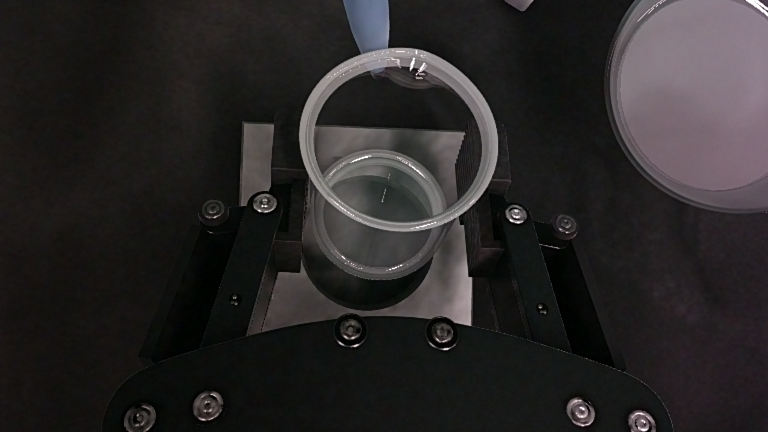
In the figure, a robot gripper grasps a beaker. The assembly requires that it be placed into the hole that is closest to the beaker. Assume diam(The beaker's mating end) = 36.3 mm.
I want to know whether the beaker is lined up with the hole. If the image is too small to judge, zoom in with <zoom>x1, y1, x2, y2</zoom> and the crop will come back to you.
<zoom>230, 60, 530, 360</zoom>
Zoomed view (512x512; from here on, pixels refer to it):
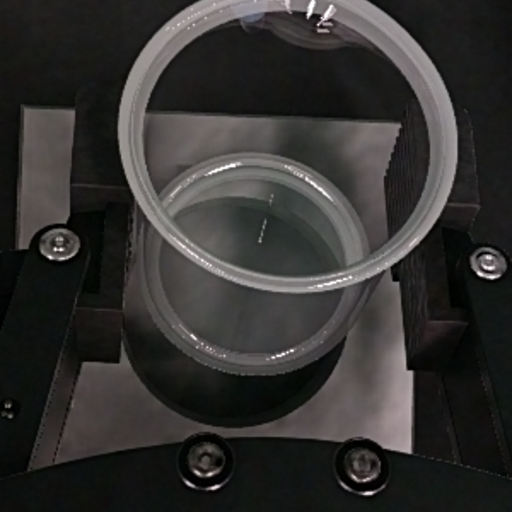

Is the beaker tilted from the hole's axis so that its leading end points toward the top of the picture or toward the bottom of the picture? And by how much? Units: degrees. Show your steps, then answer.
Leading end at [253, 265]
30 mm back along its center line: [274, 188]
If it were straight, that would be at [269, 255]
The difference has a component of 68.0 px toward the top of the picture
At about 7.78 px/mm, that's 68.0 / 7.78 = 8.7 mm
Its tail end leans asin(8.7 / 30) = 17° that way, so its leading end points toward the bottom of the picture
=> 17° down

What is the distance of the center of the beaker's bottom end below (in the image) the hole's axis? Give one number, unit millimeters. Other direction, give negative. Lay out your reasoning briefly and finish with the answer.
Leading end at [253, 265], hole at [234, 311]
Gap along the axis ≈ 8.2 mm
Pushed straight in, it lands at [249, 267]
Its miss has a component of 44.7 px toward the top of the picture
Scale that way ≈ 6.1 px/mm
Offset = 44.7 / 6.1 = 7.3 mm
=> -7.3

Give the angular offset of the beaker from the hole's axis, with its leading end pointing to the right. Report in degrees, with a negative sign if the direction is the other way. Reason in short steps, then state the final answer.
Leading end at [253, 265]
30 mm back along its center line: [274, 188]
If it were straight, that would be at [269, 255]
The difference has a component of 5.7 px to the right
At about 7.77 px/mm, that's 5.7 / 7.77 = 0.7 mm
Its tail end leans asin(0.7 / 30) = 1° that way, so its leading end points to the left
=> -1
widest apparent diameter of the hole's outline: 232 px
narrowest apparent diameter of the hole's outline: 229 px
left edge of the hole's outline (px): [118, 311]
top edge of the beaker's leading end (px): [250, 160]
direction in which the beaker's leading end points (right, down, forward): [-0.10, 0.33, 0.94]
